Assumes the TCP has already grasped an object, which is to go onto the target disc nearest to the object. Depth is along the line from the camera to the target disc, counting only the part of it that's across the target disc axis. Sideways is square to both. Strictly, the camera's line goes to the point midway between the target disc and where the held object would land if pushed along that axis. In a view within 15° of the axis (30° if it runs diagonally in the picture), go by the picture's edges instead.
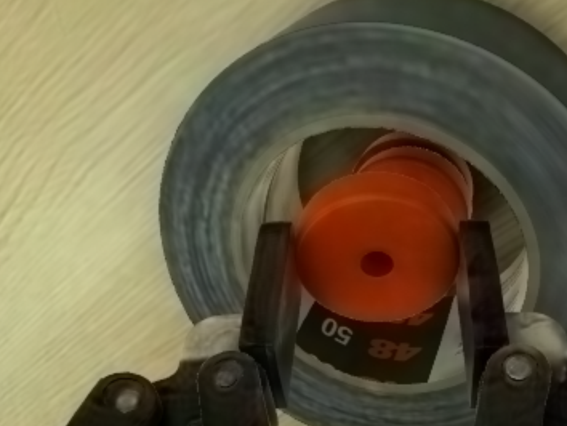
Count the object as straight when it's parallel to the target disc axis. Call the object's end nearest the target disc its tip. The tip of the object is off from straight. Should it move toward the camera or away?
away
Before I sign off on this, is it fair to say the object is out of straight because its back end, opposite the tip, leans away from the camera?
Yes
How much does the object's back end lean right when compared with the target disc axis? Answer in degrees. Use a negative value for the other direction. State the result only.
+16
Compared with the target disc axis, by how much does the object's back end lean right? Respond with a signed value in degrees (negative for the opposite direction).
+16
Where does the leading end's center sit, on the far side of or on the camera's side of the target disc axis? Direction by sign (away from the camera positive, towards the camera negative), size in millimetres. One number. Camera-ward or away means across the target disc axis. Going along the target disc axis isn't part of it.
-14.1
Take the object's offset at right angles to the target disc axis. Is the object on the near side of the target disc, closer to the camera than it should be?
Yes
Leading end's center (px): (377, 236)
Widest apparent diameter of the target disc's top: 126 px
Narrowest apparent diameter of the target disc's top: 110 px
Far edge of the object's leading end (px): (348, 291)
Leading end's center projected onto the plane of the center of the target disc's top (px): (412, 170)
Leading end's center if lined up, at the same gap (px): (369, 288)
